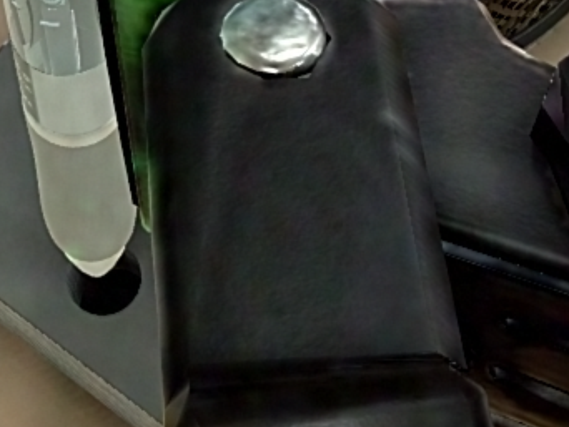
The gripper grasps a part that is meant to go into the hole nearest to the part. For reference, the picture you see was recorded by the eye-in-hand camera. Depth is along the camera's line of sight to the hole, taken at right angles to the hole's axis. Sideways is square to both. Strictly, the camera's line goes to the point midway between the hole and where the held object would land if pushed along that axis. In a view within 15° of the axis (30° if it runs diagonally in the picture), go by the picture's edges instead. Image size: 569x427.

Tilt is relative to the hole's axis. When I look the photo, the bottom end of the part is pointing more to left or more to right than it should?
left
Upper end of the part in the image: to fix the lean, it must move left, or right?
left
